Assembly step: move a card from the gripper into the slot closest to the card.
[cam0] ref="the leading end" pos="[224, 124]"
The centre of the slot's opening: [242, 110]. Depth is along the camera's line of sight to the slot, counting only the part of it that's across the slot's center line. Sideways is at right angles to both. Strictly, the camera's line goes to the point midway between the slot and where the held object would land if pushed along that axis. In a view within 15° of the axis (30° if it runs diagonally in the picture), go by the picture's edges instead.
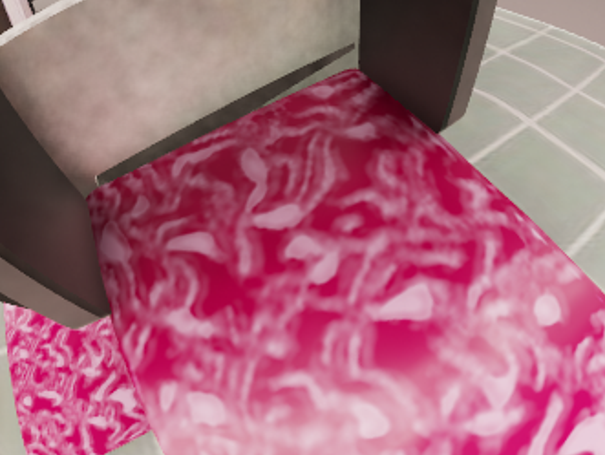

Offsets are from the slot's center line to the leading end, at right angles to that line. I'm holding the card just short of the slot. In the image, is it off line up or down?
down

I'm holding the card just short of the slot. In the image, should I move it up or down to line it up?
up

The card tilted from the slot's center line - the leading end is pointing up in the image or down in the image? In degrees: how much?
Up, 13 degrees

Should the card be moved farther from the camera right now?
Yes

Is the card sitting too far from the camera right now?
No

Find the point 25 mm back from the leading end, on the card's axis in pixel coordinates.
[294, 233]

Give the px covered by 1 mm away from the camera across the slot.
4.2

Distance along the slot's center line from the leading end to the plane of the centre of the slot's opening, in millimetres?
4.3 mm

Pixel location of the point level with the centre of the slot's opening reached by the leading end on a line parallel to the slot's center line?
[214, 116]
